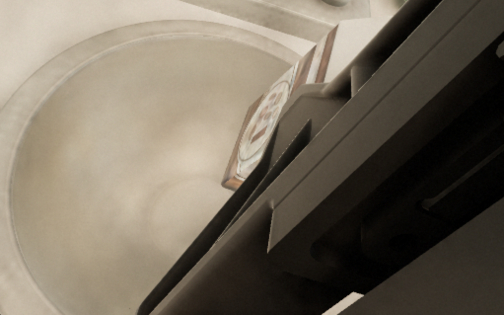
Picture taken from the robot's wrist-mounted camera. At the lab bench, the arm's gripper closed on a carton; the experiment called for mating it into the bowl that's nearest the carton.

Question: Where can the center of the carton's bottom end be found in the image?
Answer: (277, 160)
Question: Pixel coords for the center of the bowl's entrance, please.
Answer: (224, 166)
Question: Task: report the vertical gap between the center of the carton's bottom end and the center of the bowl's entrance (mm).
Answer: 11.5 mm
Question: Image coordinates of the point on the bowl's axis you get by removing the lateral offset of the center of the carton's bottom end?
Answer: (232, 154)
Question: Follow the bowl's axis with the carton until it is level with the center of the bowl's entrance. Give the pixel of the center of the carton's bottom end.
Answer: (267, 171)
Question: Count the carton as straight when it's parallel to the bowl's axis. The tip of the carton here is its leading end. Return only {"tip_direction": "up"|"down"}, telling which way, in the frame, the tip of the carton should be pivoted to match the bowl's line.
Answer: {"tip_direction": "down"}
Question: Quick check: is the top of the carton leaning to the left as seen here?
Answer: No.
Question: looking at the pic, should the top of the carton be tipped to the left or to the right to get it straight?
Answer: left
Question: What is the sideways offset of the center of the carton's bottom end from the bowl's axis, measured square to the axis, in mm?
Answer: 18.7 mm
